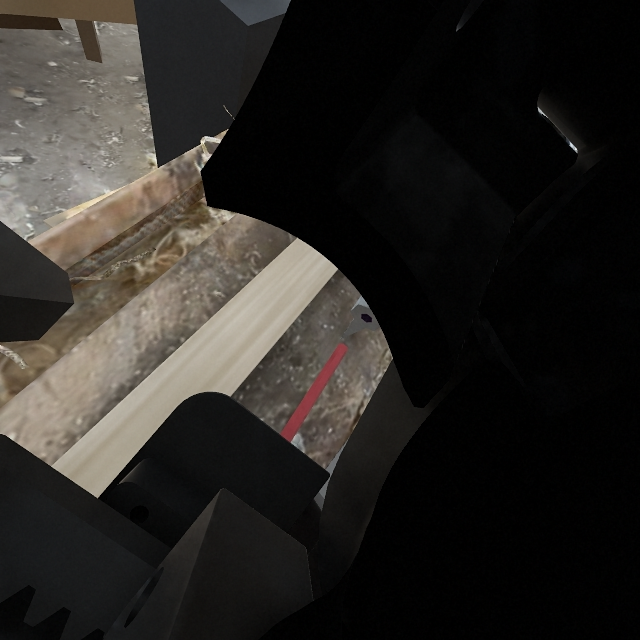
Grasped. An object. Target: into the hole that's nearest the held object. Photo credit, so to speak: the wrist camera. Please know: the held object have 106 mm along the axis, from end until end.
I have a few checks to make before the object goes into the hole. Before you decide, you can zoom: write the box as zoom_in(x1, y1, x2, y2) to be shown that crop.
zoom_in(290, 290, 410, 410)
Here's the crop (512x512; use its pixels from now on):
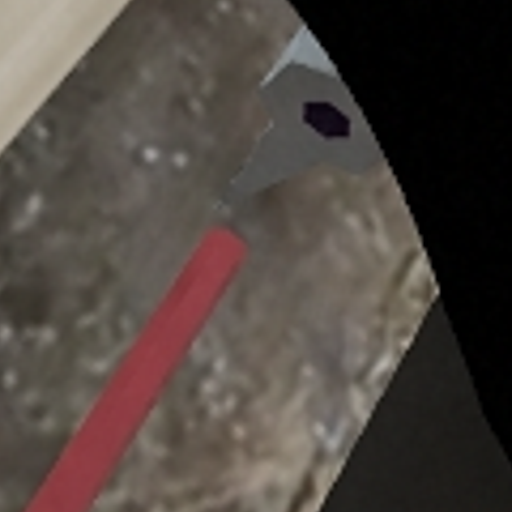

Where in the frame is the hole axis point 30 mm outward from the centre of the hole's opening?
(217, 288)

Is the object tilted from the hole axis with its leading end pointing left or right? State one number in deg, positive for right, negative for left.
-1

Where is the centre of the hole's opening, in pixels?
(326, 120)

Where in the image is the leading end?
(228, 242)

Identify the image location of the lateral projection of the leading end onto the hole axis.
(248, 240)

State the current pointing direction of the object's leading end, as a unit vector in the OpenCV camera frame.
[0.51, -0.69, 0.51]

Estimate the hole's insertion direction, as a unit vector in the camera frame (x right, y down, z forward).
[0.53, -0.69, 0.50]

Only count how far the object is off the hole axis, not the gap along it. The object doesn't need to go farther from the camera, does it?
No, it doesn't.

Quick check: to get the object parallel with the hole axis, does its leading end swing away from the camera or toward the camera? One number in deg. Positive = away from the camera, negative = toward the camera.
0

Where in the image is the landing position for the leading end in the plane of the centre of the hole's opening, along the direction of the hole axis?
(305, 125)

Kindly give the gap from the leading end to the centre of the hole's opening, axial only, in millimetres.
22.0 mm

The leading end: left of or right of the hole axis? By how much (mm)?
left, 2.0 mm

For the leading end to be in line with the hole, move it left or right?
right

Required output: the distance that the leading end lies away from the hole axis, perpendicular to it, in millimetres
4.1 mm
